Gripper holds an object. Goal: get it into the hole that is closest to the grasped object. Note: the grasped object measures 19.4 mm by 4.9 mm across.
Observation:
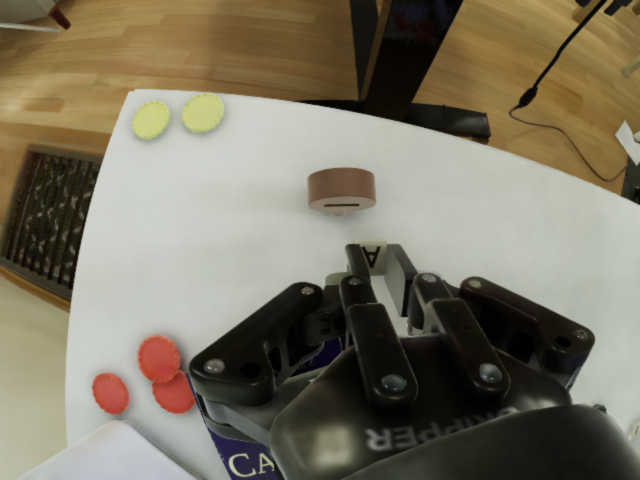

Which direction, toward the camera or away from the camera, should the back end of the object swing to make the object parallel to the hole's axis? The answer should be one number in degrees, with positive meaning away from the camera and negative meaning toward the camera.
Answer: 1

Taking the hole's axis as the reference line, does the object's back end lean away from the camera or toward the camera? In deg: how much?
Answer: Toward, 1°

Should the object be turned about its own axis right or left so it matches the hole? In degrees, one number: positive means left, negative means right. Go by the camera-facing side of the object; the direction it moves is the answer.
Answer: -1

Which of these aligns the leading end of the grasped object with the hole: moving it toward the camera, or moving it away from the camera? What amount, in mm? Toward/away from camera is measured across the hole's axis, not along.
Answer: Hard to tell from this view: probably between 4 mm away and 14 mm away. A closer look or another angle would help.

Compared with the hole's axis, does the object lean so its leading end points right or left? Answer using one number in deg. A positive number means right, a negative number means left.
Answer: 1

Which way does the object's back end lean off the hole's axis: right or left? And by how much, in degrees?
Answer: Left, 1°
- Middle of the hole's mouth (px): (342, 205)
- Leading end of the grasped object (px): (370, 239)
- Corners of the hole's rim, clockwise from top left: (324, 204), (360, 203), (359, 206), (324, 206)
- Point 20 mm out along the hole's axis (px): (343, 240)
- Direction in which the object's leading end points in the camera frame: [-0.02, -0.99, 0.14]
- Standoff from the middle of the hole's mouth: 21 mm
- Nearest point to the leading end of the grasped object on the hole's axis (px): (343, 242)
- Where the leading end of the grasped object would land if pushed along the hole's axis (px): (368, 201)
